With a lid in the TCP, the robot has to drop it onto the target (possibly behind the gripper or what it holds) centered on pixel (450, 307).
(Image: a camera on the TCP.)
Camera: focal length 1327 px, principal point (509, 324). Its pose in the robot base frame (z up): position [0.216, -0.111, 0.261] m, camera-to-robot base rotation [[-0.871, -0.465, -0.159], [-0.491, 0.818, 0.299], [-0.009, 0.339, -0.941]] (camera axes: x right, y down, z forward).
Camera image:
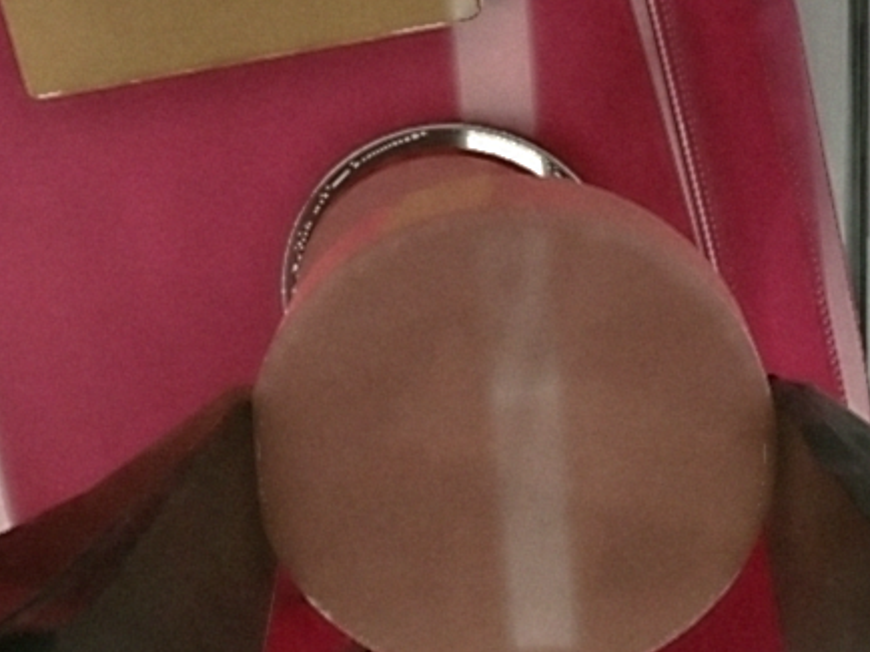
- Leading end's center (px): (513, 414)
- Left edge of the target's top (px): (294, 293)
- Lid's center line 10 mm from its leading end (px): (511, 452)
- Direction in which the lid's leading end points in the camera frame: [0.02, -0.34, 0.94]
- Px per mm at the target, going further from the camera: 6.0
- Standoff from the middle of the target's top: 58.2 mm
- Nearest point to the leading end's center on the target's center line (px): (425, 472)
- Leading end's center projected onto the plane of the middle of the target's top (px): (515, 263)

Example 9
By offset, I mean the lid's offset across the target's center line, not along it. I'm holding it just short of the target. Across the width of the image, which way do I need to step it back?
To the left.

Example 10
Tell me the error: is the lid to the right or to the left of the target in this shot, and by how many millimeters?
To the right, 9.4 millimeters

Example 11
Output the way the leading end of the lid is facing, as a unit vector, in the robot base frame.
[0.00, 0.00, -1.00]

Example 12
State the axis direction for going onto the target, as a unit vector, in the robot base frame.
[0.00, 0.00, -1.00]

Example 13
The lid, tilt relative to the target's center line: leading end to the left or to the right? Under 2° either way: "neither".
neither

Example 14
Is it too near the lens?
Yes

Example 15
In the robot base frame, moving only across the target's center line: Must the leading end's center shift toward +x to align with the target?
Yes
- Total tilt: 0°
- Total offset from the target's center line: 12.5 mm
